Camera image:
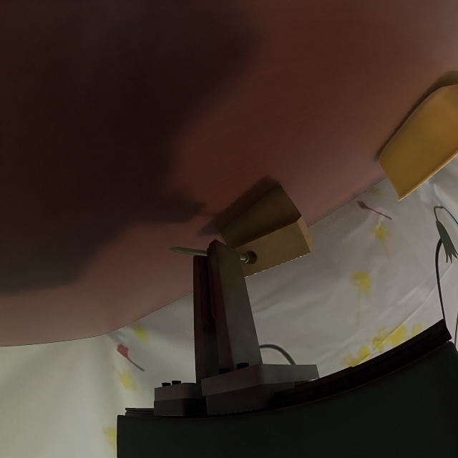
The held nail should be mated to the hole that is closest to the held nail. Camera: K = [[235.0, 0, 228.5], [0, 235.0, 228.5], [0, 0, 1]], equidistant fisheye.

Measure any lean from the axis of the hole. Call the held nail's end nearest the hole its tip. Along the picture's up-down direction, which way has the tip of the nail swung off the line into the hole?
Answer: Downward

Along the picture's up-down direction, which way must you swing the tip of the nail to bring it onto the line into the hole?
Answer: Upward

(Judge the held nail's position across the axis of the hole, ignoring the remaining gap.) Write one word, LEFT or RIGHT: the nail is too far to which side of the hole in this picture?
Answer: LEFT

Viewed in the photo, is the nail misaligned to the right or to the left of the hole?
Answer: Left

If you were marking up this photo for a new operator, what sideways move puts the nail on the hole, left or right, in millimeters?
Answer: Right, 2.8 mm

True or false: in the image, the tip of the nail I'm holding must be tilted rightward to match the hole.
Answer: False

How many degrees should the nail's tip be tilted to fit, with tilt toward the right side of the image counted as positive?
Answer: -16.7°
